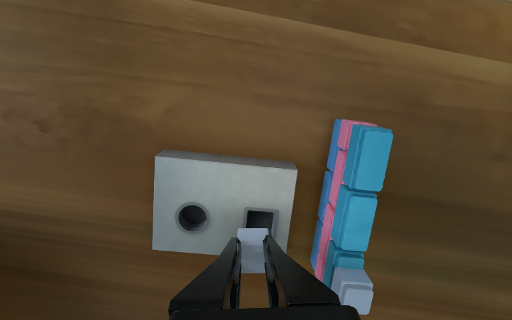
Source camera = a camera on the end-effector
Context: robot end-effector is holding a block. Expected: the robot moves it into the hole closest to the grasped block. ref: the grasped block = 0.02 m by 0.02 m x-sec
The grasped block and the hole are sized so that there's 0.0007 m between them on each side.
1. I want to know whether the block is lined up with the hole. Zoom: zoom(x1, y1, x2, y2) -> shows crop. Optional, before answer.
zoom(210, 180, 310, 280)
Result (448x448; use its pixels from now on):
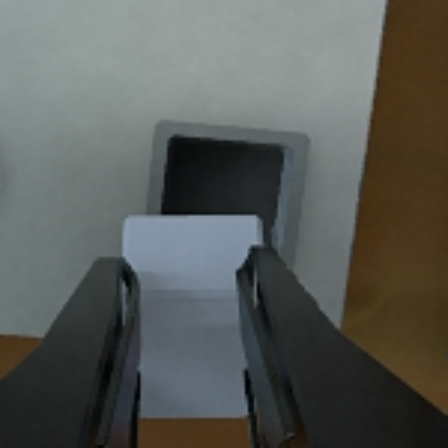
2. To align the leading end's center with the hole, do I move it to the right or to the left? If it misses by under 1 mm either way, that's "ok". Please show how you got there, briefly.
Leading end at (192, 267), hole at (225, 199)
Gap along the axis ≈ 28.4 mm
Pushed straight in, it lands at (190, 186)
Its miss has a component of 33.9 px to the left
Scale that way ≈ 5.88 px/mm
Offset = 33.9 / 5.88 = 5.8 mm
Answer: right
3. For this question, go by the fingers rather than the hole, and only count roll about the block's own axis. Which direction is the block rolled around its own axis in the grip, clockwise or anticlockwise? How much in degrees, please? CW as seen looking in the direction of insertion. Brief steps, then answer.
Across its leading end, its midline runs from (124, 267) to (258, 266)
Square in the fingers, that would run from (125, 269) to (259, 265)
So it's rolled about 2° clockwise
Answer: 2° clockwise
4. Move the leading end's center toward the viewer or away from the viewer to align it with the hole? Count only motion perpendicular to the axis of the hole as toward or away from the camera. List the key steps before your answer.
Leading end at (192, 267), hole at (225, 199)
Gap along the axis ≈ 28.4 mm
Pushed straight in, it lands at (190, 186)
Its miss has a component of 14.6 px toward the viewer
Scale that way ≈ 5.45 px/mm
Offset = 14.6 / 5.45 = 2.7 mm
Answer: away
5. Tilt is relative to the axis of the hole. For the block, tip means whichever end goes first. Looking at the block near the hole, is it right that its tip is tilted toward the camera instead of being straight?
Yes
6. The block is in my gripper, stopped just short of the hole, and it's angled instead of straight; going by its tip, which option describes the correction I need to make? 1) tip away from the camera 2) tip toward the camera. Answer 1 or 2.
1
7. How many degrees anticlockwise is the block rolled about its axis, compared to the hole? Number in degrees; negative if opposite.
6
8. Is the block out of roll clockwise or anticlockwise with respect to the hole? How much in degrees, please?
6° anticlockwise
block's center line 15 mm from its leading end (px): (194, 342)
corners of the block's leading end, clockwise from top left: (124, 215), (261, 214), (256, 316), (125, 317)
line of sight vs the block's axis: 43°
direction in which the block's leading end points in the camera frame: [-0.03, -0.46, 0.89]
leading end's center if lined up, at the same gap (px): (231, 281)
